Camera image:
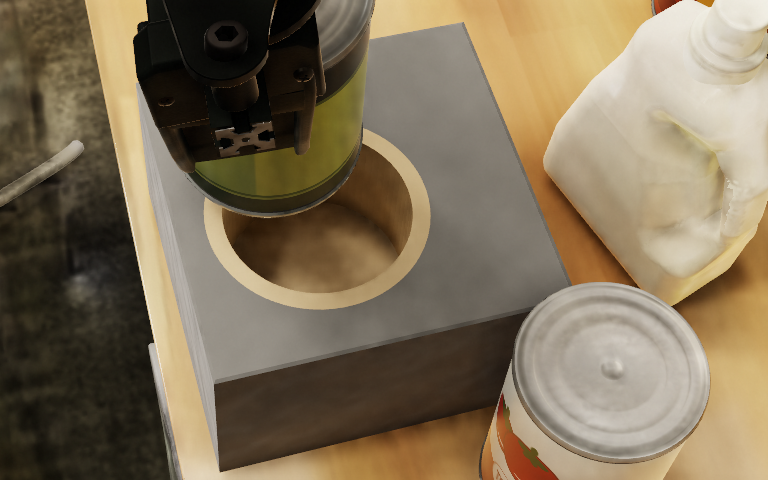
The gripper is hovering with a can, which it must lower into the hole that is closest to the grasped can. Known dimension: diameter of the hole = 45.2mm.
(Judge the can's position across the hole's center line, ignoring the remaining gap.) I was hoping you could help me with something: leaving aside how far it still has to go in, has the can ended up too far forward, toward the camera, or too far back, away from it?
back

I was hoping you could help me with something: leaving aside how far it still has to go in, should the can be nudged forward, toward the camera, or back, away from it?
forward

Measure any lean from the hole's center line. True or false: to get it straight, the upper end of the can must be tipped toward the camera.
False

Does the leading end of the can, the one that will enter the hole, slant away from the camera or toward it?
away
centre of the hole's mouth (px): [317, 210]
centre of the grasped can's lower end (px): [268, 134]
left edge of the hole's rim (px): [221, 207]
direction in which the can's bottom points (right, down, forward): [-0.06, 0.41, 0.91]
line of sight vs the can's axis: 29°
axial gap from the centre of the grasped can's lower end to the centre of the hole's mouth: 16 mm
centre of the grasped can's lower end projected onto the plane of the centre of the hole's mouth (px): [268, 173]
